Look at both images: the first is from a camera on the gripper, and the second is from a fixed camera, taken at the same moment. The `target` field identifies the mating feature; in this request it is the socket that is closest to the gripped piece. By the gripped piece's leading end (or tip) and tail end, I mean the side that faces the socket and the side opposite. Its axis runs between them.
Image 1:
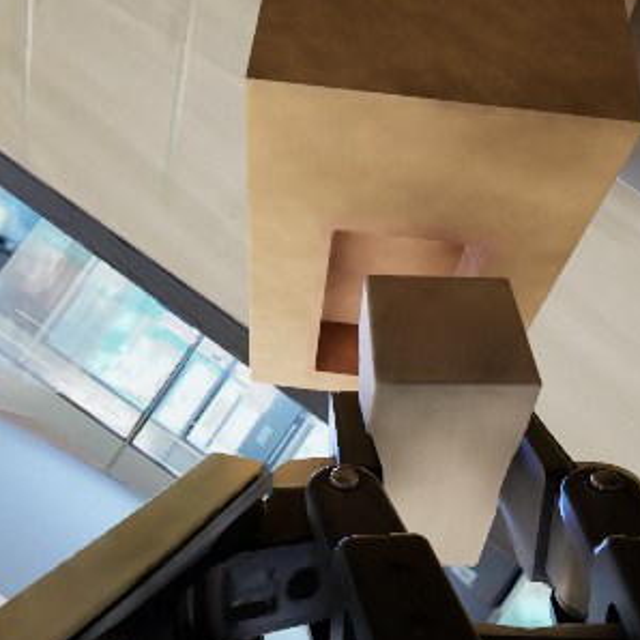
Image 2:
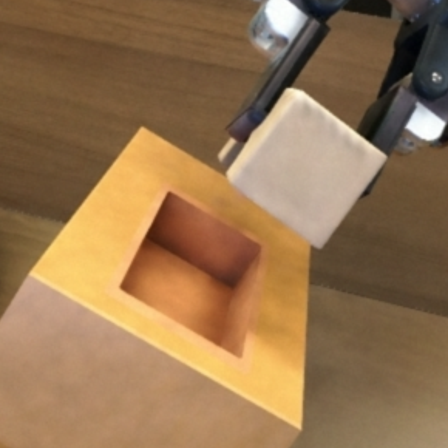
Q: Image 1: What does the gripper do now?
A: Swing the gripped piece's tail end 8° to the left and 15° further from the camera, pivoting on its leading end. Move the gripped piece 7.0 mm to the left and 9.3 mm further from the camera. Then push it straight in.
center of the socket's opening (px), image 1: (389, 317)
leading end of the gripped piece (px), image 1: (416, 378)
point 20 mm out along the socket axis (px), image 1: (385, 388)
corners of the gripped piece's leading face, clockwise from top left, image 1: (364, 272), (510, 276), (457, 461), (342, 459)
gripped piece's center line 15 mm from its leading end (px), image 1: (424, 431)
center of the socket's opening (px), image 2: (200, 264)
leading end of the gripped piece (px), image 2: (262, 198)
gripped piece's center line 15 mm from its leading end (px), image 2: (294, 155)
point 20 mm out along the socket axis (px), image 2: (238, 206)
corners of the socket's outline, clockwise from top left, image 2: (168, 190), (262, 246), (241, 359), (117, 288)
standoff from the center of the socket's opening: 21.7 mm
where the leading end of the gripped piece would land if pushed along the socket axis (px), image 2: (222, 258)
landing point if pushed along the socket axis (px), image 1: (418, 298)
